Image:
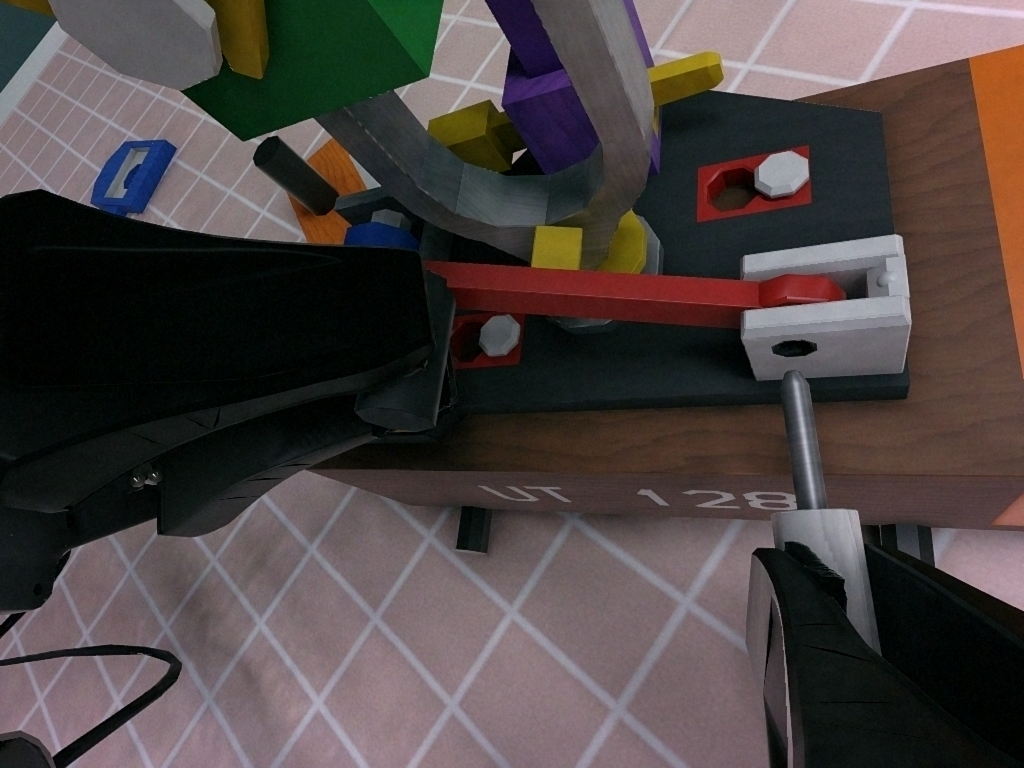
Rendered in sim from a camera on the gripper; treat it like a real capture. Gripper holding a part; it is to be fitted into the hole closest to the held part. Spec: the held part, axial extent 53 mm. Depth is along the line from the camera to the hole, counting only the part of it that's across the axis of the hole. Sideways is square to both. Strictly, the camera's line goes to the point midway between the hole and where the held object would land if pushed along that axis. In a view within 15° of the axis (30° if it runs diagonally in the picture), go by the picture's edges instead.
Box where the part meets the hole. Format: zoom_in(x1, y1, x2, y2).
zoom_in(670, 260, 910, 500)
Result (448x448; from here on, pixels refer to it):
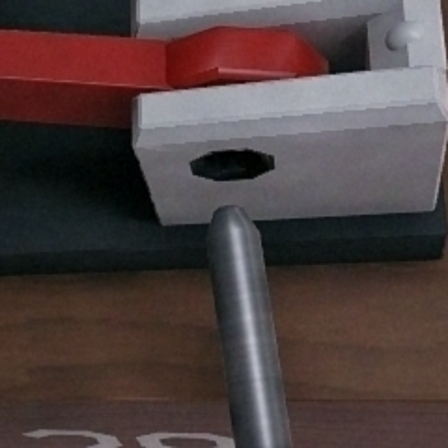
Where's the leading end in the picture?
[228, 207]
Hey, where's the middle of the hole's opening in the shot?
[231, 165]
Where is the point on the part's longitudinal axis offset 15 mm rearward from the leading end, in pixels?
[249, 354]
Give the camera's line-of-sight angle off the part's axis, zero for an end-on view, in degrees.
75
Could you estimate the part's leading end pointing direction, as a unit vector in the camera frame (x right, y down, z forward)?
[-0.02, -0.96, 0.28]
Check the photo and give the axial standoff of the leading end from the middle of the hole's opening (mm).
5.7
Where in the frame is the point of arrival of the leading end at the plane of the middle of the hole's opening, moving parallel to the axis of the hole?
[226, 156]
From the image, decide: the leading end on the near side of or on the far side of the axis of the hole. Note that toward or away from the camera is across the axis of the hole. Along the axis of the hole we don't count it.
near side
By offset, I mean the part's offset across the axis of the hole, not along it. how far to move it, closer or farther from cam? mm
farther, 2.3 mm
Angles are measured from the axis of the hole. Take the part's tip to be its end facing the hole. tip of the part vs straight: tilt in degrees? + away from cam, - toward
-7°
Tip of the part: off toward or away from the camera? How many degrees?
Toward, 7°
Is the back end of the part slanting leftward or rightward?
It slants rightward.
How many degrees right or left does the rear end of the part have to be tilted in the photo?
6° left.
